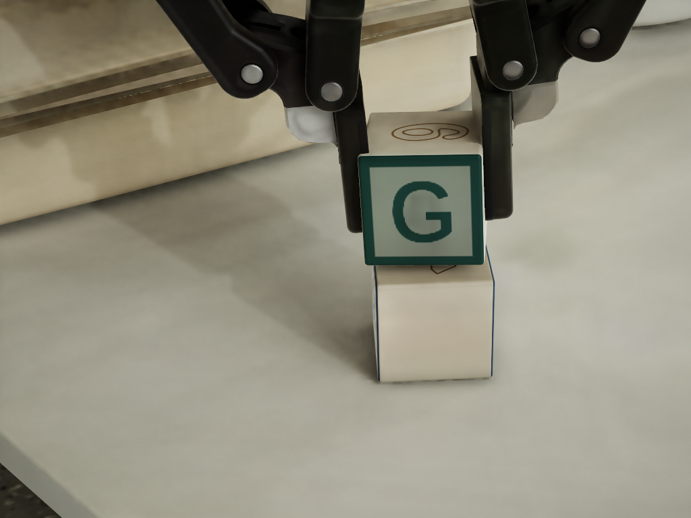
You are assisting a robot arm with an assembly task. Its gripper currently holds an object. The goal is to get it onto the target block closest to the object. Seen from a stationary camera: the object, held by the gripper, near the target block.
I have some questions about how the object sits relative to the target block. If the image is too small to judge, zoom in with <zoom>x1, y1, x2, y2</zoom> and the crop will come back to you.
<zoom>330, 100, 600, 370</zoom>
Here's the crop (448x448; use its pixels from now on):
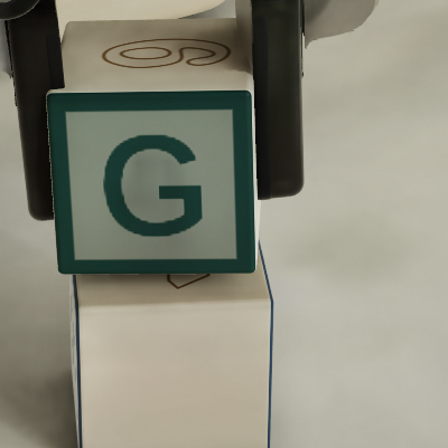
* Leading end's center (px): [162, 232]
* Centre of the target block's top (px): [167, 254]
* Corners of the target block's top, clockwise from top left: [65, 210], [253, 202], [275, 301], [74, 309]
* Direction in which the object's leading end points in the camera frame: [0.07, 0.89, 0.45]
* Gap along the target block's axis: 0.0029 m
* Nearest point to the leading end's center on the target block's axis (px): [167, 238]
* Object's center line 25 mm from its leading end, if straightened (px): [162, 88]
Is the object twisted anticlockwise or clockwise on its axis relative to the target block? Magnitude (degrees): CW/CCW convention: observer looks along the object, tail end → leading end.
Clockwise, 8 degrees
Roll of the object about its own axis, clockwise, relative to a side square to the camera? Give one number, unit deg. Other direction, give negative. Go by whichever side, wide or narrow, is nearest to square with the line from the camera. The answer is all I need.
5
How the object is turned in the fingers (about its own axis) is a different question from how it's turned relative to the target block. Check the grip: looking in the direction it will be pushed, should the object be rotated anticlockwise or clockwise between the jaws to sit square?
It should be rotated anticlockwise between the jaws.
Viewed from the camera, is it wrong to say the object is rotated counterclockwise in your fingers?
Yes
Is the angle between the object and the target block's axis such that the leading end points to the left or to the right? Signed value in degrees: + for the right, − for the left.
2
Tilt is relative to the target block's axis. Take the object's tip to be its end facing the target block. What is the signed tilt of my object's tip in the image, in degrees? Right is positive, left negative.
2°
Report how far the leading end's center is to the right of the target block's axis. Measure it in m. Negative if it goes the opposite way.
-0.0007
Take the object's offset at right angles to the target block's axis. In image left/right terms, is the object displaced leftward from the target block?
Yes
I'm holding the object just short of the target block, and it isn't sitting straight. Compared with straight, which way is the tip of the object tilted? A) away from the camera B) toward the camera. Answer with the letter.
B
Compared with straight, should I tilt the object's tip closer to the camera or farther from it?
Farther from the camera.
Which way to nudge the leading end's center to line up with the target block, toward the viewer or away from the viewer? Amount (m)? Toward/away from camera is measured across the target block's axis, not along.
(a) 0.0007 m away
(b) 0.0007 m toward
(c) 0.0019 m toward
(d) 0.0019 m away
c
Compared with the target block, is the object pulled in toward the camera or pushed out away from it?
Pushed out
